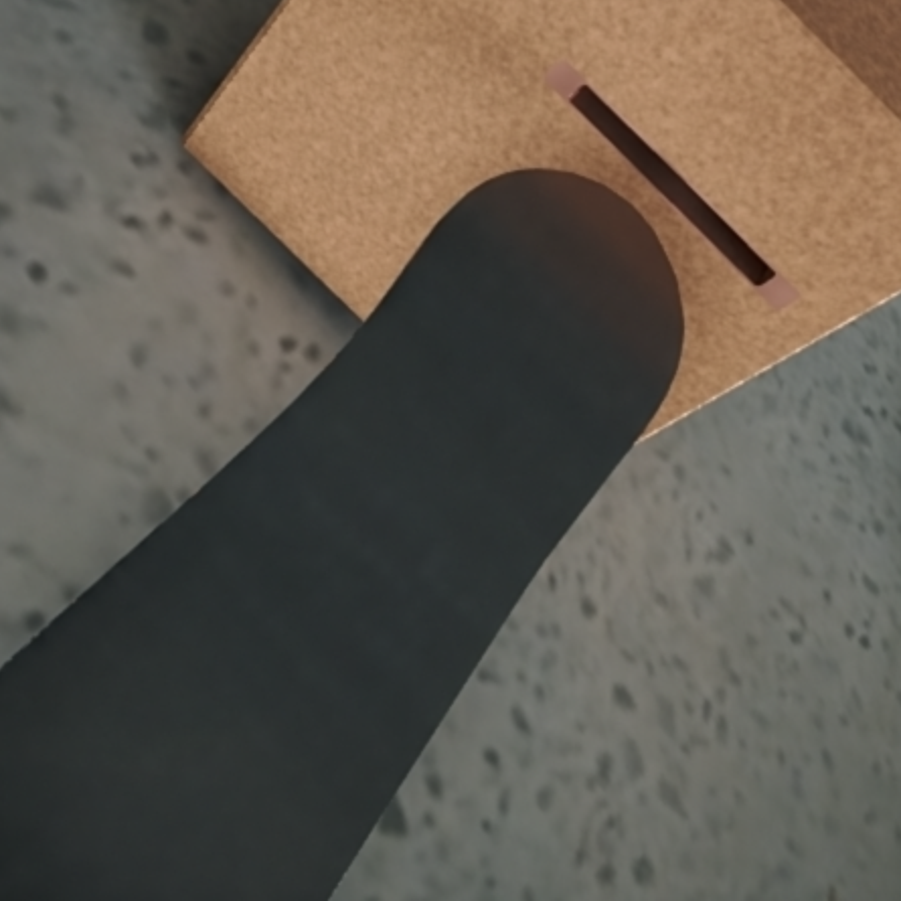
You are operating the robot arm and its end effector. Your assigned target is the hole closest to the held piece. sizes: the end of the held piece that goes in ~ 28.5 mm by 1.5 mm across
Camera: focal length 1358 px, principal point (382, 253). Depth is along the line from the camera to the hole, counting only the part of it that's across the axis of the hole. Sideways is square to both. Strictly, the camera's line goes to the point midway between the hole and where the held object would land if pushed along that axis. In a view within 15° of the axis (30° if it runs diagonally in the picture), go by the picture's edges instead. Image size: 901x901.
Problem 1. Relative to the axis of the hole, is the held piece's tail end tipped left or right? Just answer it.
left
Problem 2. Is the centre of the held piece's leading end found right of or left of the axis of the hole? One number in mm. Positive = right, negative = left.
-1.8
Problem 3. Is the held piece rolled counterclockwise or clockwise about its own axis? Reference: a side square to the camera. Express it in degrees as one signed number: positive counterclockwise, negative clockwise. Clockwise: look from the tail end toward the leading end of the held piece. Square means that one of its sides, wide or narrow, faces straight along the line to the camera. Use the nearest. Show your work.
Across its leading end, its midline runs from (598, 174) to (669, 246)
Square to the camera, that would run from (593, 180) to (675, 241)
So it's rolled about 11° clockwise
Answer: -11
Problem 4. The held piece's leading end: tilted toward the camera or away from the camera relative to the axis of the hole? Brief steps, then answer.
If it were straight, the held piece would be seen about 40° from end-on
It's seen about 43° from end-on
Its tail end leans 43 - 40 = 3° away from the camera, so its leading end points toward the camera
Answer: toward
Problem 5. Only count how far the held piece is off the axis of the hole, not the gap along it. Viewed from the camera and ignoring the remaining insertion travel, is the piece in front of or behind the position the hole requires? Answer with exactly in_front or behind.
in_front
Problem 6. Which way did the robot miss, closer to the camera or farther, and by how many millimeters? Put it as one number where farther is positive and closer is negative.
-1.5 mm
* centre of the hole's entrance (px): (672, 186)
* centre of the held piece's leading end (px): (634, 210)
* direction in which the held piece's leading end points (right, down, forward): [0.54, -0.56, 0.63]
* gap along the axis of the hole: 9.1 mm
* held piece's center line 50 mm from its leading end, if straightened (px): (405, 531)
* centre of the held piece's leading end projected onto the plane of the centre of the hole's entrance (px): (664, 167)
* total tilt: 3°
